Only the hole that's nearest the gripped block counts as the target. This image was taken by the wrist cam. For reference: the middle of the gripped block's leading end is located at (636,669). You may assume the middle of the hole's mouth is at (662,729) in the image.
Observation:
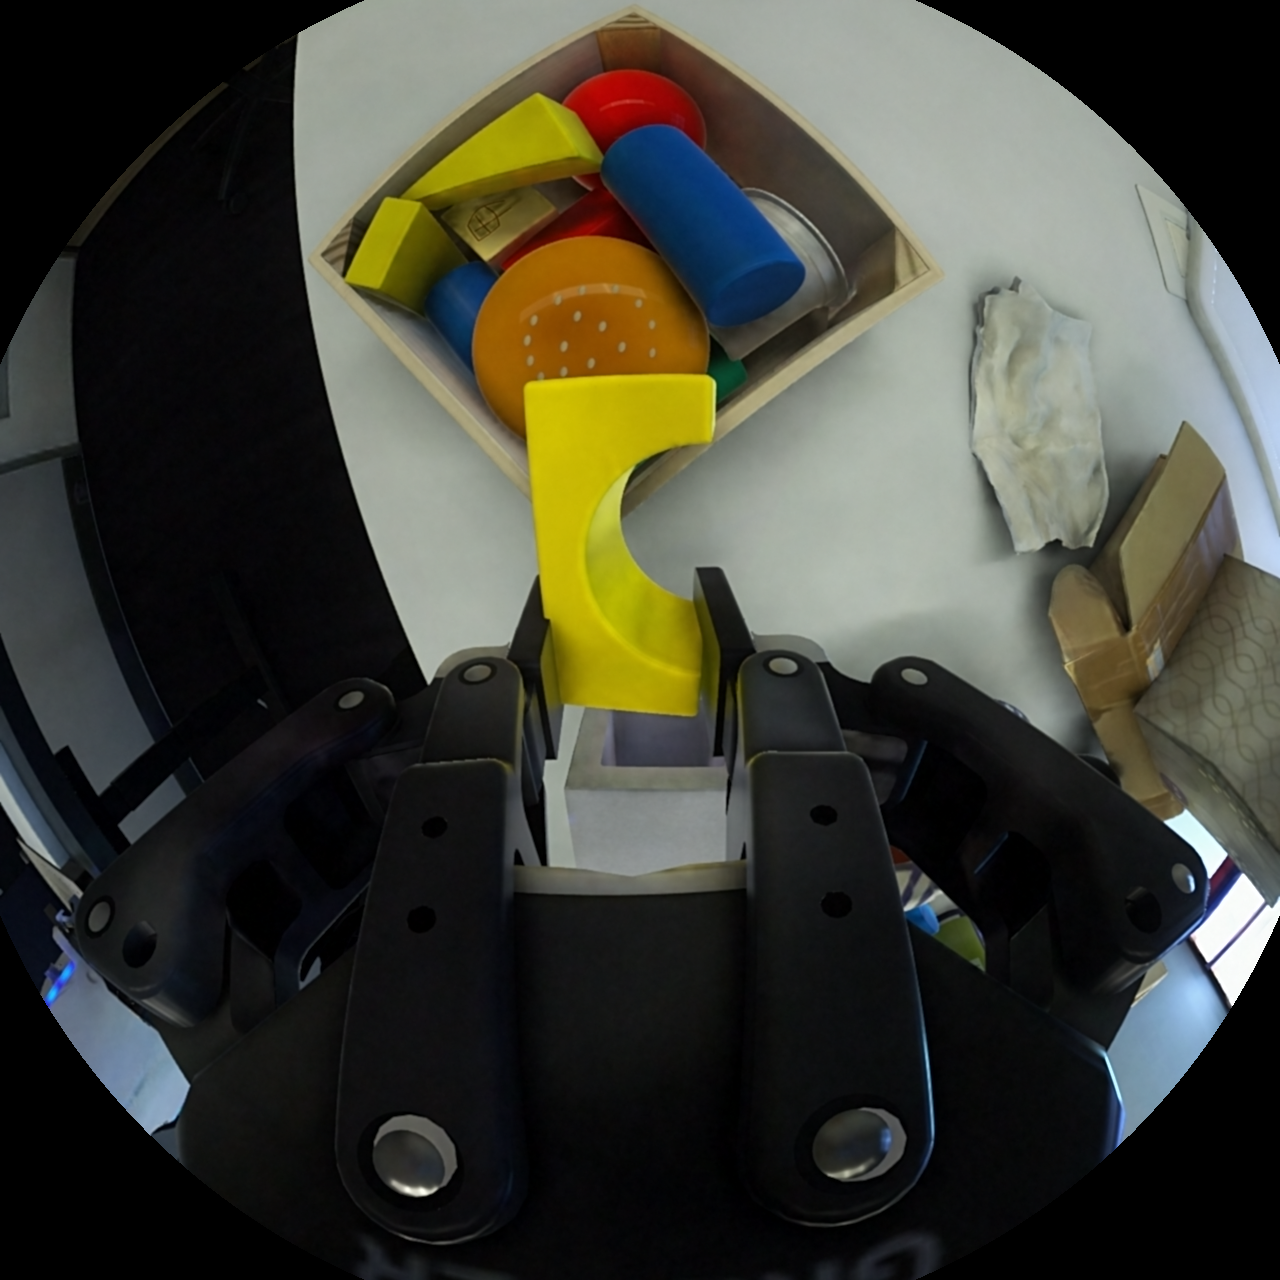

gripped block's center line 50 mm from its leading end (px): (630,429)
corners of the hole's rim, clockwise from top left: (611,699), (713,699), (725,766), (600,766)
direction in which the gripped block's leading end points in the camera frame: [0.02, 0.86, 0.51]
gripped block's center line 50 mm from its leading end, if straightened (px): (631,428)
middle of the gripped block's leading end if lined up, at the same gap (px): (662,638)
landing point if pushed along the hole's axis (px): (639,768)

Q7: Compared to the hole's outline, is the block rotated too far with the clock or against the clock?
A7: with

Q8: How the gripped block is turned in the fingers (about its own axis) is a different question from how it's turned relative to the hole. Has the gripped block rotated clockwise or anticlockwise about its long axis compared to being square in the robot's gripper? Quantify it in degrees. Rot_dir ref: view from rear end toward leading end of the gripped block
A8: clockwise, 11°

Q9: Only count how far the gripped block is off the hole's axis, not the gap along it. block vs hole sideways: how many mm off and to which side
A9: 6.1 mm, left

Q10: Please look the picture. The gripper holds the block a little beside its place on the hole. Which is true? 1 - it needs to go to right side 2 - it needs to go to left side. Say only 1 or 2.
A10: 1

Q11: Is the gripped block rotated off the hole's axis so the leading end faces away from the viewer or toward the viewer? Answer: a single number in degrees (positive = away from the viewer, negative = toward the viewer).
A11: 6

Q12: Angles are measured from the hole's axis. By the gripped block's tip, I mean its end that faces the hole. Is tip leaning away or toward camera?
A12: away

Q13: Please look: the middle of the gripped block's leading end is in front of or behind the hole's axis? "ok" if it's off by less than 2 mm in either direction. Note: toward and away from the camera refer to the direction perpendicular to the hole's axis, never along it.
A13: in front

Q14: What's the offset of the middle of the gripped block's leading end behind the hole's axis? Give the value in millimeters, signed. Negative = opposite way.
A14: -16.9
